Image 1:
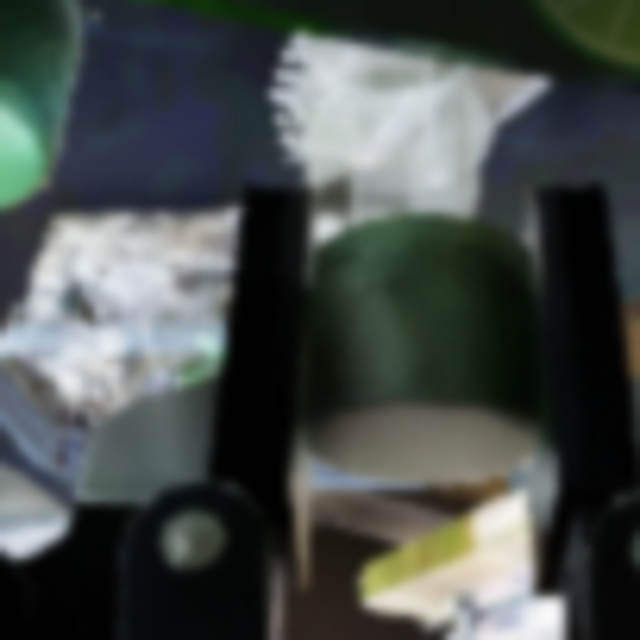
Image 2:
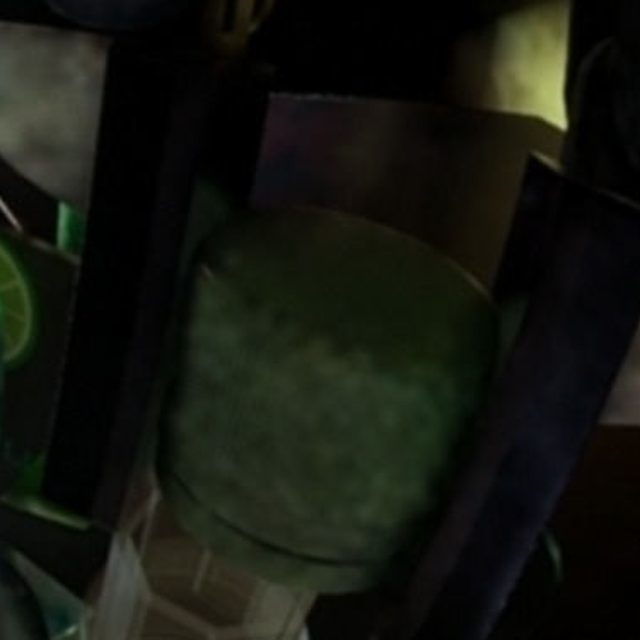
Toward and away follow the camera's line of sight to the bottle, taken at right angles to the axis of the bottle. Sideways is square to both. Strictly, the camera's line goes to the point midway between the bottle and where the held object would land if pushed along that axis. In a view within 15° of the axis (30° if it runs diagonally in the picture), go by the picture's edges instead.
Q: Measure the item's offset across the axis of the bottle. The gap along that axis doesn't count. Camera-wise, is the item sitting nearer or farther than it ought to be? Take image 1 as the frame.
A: nearer
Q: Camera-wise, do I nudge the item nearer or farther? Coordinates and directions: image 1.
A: farther
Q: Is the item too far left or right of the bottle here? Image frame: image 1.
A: right
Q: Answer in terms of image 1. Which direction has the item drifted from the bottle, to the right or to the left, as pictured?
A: It has drifted to the right.
